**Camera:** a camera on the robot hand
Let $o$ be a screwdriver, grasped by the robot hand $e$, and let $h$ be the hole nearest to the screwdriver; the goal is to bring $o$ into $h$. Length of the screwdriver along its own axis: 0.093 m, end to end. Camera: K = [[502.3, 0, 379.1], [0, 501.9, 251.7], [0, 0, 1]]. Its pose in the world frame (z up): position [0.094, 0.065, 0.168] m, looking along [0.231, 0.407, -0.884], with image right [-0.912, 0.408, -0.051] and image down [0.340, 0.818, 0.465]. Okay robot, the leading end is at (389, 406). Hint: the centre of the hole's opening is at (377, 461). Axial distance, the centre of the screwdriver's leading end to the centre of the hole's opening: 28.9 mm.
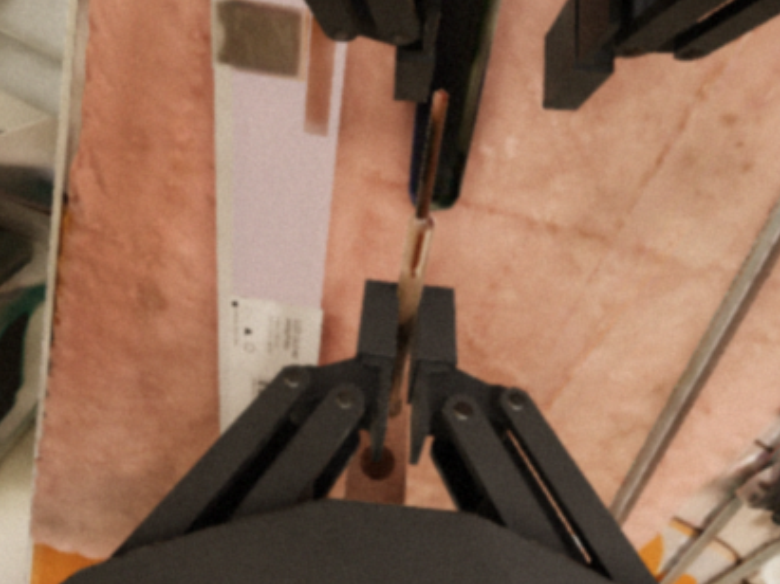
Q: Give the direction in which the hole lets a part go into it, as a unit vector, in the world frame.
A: [0.48, 0.84, -0.27]
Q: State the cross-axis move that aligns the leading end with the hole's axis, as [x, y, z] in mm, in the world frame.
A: [1.1, 0.4, 3.0]
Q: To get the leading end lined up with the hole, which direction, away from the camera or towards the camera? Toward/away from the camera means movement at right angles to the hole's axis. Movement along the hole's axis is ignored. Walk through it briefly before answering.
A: Leading end at (389, 406), hole at (377, 461)
Gap along the axis ≈ 28.9 mm
Pushed straight in, it lands at (380, 452)
Its miss has a component of 10.0 px away from the camera
Scale that way ≈ 3.09 px/mm
Offset = 10.0 / 3.09 = 3.2 mm
So: Towards
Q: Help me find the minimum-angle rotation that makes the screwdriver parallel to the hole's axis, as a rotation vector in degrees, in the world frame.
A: [0, 0, 0]
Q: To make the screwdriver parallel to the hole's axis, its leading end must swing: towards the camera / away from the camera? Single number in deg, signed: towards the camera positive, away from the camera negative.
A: 0
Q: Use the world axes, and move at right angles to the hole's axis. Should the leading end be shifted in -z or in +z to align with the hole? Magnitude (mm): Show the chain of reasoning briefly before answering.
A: Move right ≈ -0.4 mm, along [-0.85, 0.52, 0.10]
Move away from the camera ≈ -3.2 mm, along [-0.22, -0.19, -0.96]
z: -0.4 × 0.1 + -3.2 × -0.96 = 3.0 mm
So: +z, 3.0 mm
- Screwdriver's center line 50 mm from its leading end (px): (410, 286)
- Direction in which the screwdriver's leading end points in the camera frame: [-0.08, 0.72, 0.69]
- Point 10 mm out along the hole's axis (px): (380, 447)
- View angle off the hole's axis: 24°
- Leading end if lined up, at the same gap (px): (385, 416)
